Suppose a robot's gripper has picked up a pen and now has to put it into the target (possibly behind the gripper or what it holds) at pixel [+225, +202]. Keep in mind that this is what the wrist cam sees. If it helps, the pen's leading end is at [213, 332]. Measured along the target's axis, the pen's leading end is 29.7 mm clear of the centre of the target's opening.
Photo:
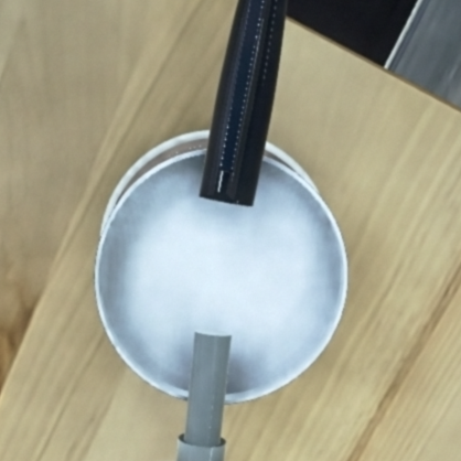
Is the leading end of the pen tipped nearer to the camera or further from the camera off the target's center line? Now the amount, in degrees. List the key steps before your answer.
Leading end at [213, 332]
20 mm back along its center line: [204, 413]
If it were straight, that would be at [198, 411]
The difference has a component of 0.7 px nearer to the camera
At about 1.16 px/mm, that's 0.7 / 1.16 = 0.6 mm
Its back end leans asin(0.6 / 20) = 2° that way, so its leading end points further from the camera
So: further, 2°

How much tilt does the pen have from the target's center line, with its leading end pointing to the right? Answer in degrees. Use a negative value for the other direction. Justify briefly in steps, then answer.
Leading end at [213, 332]
20 mm back along its center line: [204, 413]
If it were straight, that would be at [198, 411]
The difference has a component of 6.9 px to the right
At about 4.09 px/mm, that's 6.9 / 4.09 = 1.7 mm
Its back end leans asin(1.7 / 20) = 5° that way, so its leading end points to the left
So: -5

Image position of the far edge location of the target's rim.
[225, 202]

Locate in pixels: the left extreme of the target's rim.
[202, 198]

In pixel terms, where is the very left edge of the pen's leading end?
[194, 330]

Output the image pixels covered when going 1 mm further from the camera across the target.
0.1

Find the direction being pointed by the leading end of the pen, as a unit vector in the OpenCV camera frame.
[0.10, -0.97, -0.24]

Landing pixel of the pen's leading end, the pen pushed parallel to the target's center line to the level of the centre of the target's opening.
[237, 204]

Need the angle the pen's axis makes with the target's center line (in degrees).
5°

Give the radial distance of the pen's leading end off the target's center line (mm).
3.4 mm
